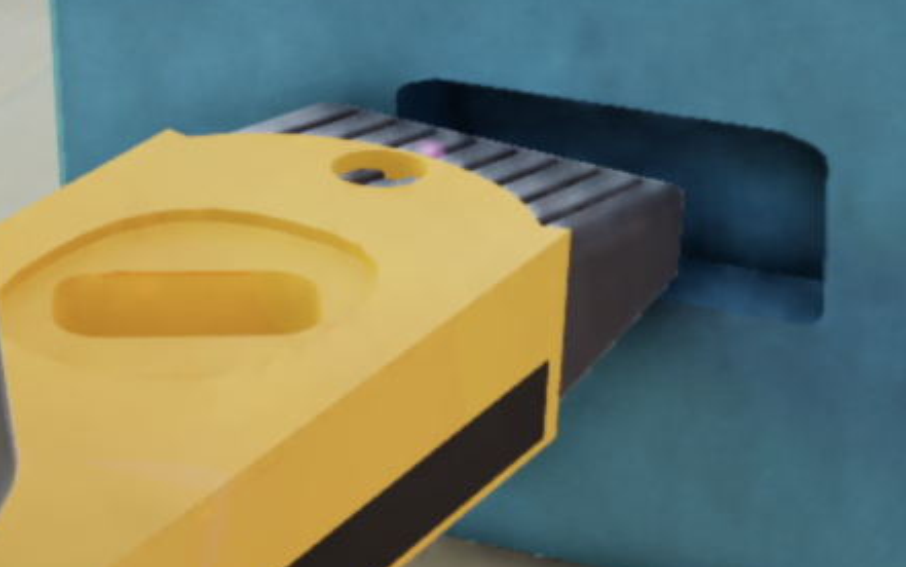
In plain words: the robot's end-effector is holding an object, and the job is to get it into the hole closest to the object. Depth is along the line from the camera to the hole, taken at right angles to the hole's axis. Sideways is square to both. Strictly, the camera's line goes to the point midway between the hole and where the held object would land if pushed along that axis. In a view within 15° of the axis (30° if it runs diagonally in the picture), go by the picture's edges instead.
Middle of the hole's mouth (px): (605, 197)
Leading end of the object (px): (500, 184)
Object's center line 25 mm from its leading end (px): (374, 270)
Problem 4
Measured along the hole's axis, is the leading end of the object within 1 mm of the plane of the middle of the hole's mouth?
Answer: Yes
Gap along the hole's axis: 0.1 mm
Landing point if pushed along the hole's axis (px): (500, 184)
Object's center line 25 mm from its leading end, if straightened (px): (375, 271)
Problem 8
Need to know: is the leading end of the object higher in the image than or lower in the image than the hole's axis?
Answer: Higher
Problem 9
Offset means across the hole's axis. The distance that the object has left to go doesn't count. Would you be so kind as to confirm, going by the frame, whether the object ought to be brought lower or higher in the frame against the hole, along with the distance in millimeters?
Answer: Lower, 6.8 mm
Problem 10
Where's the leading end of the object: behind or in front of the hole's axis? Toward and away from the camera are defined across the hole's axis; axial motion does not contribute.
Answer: Behind
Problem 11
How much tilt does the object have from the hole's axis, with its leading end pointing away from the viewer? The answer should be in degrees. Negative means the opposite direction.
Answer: 0
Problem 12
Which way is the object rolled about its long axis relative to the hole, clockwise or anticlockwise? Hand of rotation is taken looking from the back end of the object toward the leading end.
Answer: Clockwise
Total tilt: 0°
